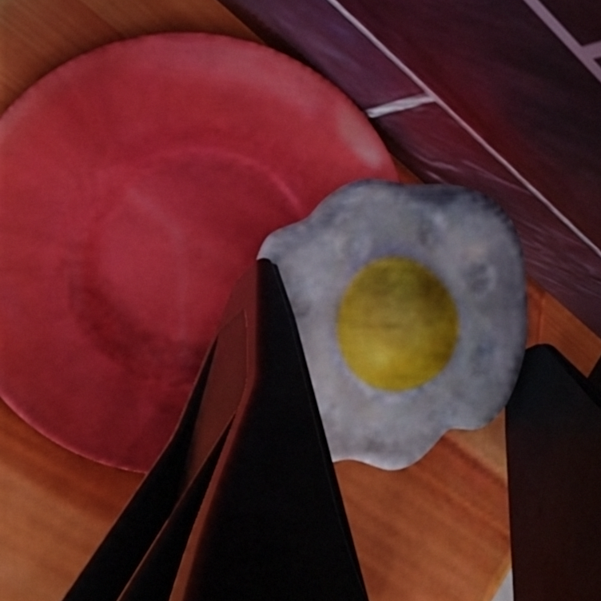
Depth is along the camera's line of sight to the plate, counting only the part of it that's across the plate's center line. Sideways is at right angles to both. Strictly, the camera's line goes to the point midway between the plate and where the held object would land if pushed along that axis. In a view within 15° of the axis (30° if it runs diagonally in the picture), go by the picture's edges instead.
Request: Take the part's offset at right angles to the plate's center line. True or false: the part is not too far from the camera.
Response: False
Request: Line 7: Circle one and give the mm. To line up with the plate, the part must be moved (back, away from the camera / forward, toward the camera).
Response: Forward, toward the camera, 26 mm
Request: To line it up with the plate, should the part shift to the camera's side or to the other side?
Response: the camera's side
